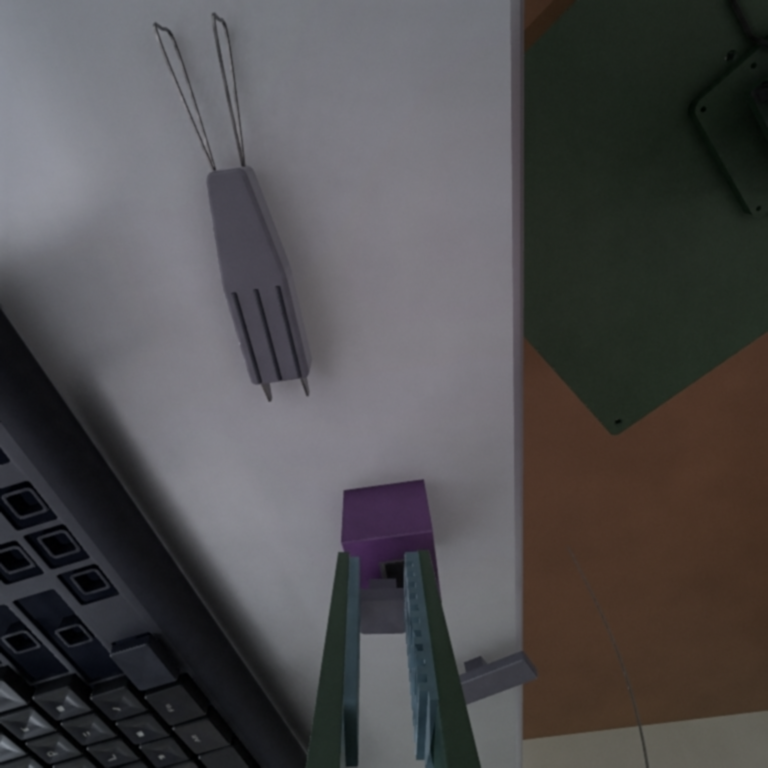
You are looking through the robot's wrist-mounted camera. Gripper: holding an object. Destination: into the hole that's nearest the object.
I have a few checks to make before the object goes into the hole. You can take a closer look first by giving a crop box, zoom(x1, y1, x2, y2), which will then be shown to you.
zoom(300, 520, 450, 670)
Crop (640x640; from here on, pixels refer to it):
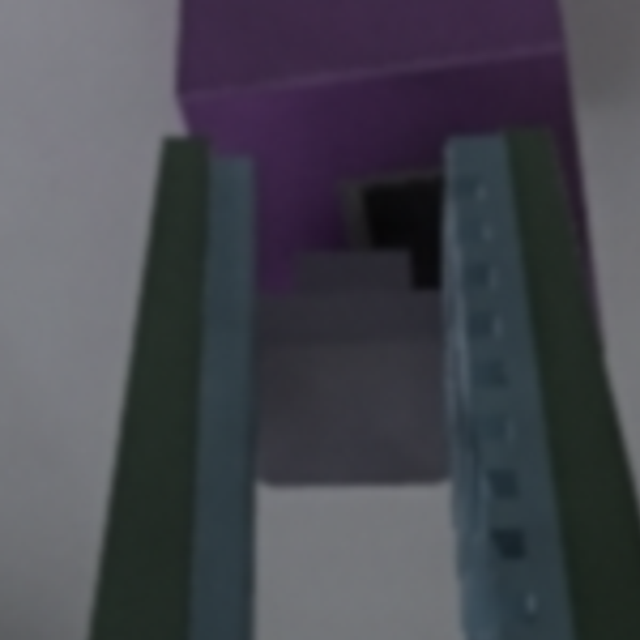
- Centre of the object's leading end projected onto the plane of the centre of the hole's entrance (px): (350, 267)
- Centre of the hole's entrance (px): (447, 238)
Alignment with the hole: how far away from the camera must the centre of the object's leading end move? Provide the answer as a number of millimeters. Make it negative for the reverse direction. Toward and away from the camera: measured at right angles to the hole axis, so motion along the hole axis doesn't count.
-2.6
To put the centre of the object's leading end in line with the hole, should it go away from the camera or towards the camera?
Towards
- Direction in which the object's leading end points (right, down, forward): [-0.03, -0.44, 0.90]
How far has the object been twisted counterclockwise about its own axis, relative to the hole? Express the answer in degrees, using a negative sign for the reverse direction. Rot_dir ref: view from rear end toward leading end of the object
-9
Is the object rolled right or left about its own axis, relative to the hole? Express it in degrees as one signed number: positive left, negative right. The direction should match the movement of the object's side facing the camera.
-9
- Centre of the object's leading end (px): (351, 292)
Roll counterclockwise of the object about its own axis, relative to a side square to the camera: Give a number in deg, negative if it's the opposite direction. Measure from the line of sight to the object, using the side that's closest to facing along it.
-2
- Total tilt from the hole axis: 2°
